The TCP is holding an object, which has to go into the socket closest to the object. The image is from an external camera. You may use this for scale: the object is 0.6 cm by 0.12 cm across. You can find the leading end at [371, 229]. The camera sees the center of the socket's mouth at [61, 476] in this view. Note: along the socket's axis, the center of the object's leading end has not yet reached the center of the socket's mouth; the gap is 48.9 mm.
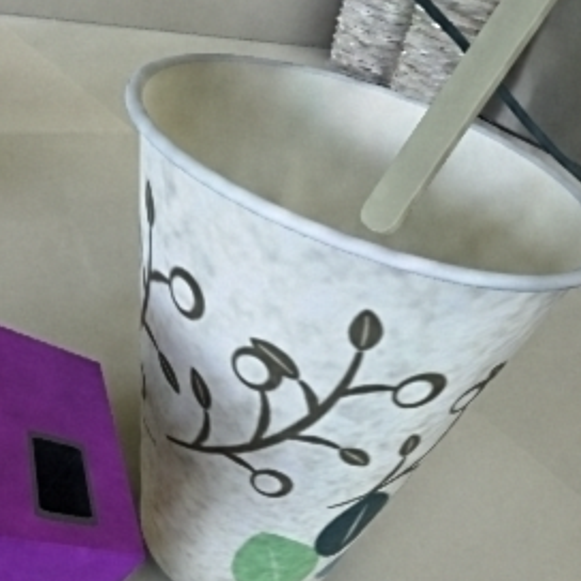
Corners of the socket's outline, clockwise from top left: [32, 436], [80, 448], [92, 519], [39, 510]
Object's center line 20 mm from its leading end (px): [480, 69]

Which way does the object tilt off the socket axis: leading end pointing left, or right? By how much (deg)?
Right, 8 deg

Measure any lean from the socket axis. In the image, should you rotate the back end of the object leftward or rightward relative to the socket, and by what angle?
Rightward, 8°
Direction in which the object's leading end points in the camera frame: [-0.55, 0.81, 0.21]
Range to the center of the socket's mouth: 8.3 cm
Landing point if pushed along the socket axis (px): [126, 494]

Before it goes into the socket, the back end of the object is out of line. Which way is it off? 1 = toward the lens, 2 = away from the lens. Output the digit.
2

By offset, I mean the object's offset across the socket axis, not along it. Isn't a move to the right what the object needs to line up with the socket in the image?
No

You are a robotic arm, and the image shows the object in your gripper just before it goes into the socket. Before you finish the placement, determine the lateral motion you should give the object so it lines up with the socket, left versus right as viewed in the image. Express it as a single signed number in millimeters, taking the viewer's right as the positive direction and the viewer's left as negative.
-8.1 mm
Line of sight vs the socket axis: 50 deg

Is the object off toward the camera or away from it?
away

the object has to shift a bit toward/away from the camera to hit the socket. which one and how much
toward, 5.6 mm
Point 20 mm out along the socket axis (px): [152, 371]
